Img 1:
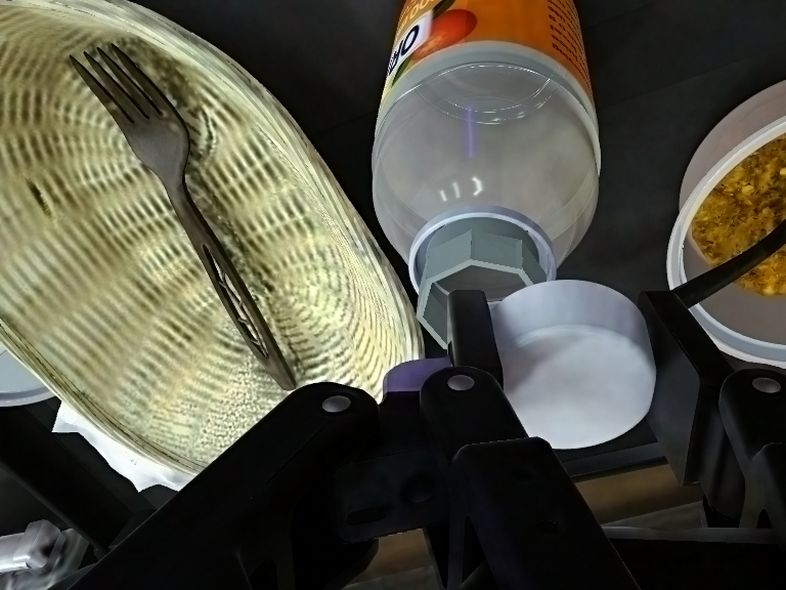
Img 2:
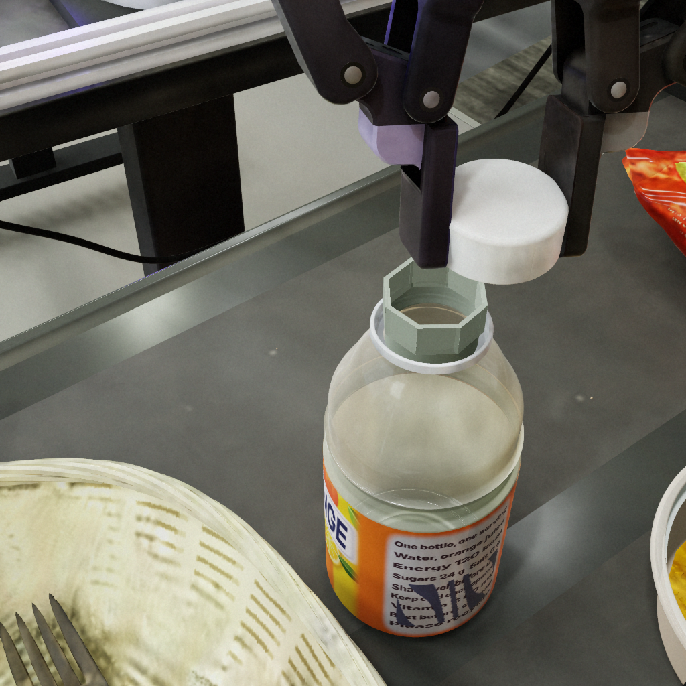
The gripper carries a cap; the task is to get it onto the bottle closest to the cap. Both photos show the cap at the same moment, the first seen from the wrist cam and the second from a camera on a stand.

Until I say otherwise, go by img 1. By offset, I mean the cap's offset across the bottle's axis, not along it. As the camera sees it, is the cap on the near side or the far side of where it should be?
the near side
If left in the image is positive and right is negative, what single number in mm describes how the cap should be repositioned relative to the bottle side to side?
+16.0 mm
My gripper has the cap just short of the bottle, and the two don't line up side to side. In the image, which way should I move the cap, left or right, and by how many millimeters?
Left, 16.0 mm
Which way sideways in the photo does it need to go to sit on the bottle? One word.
left
